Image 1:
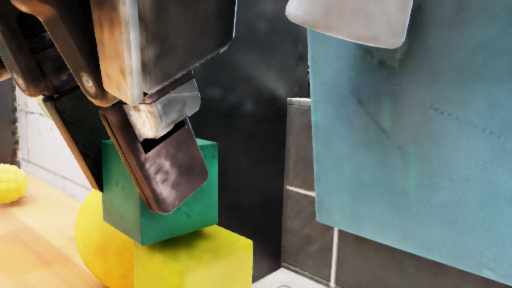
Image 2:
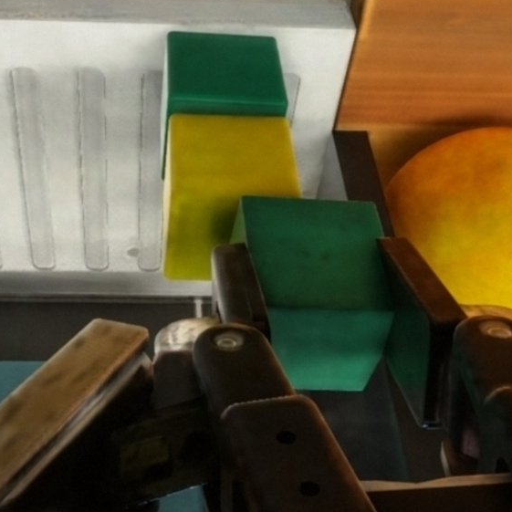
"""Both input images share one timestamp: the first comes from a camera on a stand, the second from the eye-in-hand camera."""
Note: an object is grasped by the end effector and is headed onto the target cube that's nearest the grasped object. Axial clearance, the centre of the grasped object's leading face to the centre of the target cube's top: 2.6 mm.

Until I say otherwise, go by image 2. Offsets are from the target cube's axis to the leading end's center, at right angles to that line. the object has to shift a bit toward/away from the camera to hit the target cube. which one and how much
away, 1 mm
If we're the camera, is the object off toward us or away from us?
toward us
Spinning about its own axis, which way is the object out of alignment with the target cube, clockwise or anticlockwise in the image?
It's out clockwise.
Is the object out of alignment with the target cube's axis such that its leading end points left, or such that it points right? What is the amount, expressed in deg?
1° left
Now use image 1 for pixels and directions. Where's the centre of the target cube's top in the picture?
(194, 238)
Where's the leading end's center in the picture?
(160, 222)
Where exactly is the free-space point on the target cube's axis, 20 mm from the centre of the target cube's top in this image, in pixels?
(194, 181)
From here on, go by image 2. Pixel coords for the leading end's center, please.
(293, 242)
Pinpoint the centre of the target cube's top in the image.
(229, 244)
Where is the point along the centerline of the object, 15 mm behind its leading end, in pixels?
(303, 295)
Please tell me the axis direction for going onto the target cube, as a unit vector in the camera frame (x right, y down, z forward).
[-0.02, -0.73, 0.68]
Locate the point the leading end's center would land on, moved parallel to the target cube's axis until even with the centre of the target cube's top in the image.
(292, 233)
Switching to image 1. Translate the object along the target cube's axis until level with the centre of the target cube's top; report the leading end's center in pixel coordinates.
(160, 230)
